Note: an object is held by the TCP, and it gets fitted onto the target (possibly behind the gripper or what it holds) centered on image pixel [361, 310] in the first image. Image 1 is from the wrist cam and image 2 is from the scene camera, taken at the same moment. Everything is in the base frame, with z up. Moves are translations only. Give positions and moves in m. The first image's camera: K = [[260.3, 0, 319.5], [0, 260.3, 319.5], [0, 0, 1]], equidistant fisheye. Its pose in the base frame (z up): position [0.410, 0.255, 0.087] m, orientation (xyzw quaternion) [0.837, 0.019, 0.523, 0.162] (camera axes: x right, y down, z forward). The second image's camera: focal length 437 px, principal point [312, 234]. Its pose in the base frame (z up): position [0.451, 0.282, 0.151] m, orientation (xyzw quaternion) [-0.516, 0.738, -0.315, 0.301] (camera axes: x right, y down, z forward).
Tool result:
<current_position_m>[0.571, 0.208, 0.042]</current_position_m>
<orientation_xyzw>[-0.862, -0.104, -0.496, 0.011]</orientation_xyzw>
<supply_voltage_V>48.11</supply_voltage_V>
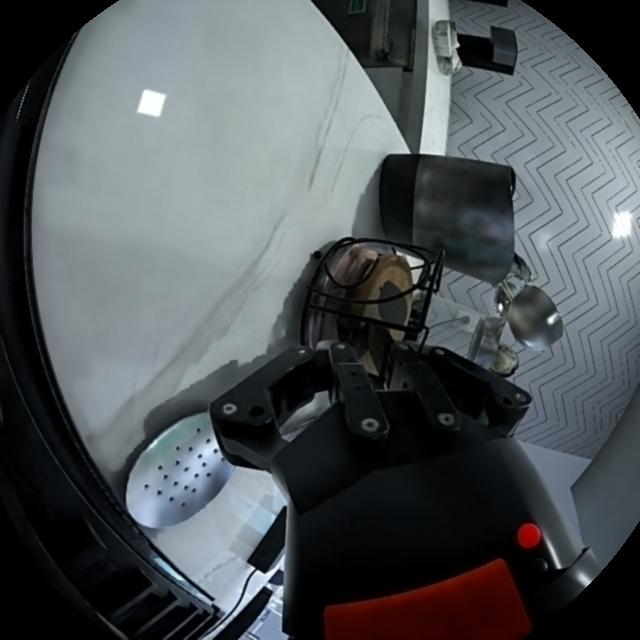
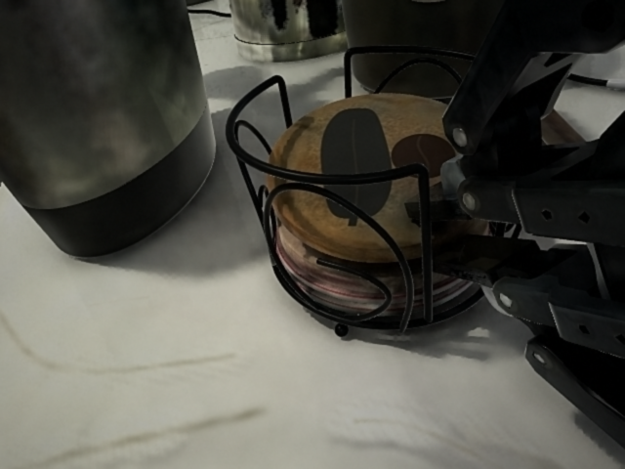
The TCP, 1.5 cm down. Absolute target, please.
[0.571, 0.208, 0.027]
